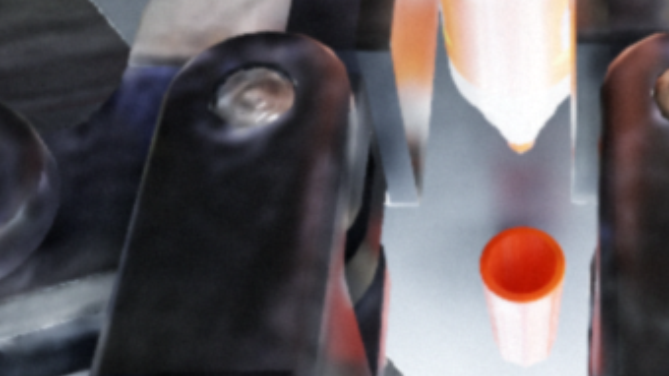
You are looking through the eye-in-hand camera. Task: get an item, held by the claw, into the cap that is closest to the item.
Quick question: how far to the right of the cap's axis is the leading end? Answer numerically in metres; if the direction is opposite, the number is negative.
0.0004
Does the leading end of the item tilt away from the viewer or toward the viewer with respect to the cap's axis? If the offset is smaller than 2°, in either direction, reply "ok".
away
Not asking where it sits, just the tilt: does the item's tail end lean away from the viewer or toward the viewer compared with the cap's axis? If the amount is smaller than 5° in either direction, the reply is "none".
toward
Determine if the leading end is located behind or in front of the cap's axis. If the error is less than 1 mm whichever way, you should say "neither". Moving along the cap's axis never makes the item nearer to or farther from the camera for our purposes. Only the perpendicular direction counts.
in front
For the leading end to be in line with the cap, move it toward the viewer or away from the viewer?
away
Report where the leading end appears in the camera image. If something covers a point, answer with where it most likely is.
(521, 148)
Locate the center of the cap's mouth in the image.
(522, 263)
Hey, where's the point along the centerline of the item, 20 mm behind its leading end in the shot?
(517, 80)
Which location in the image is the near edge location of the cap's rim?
(523, 293)
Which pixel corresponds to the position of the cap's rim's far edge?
(521, 233)
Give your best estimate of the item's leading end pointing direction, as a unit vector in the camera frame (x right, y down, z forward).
[0.04, 0.50, 0.87]
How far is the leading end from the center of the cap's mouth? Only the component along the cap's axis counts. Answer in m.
0.0392 m
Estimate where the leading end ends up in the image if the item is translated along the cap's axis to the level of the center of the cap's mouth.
(525, 287)
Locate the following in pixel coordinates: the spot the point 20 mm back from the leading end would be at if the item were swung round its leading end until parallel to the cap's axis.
(518, 55)
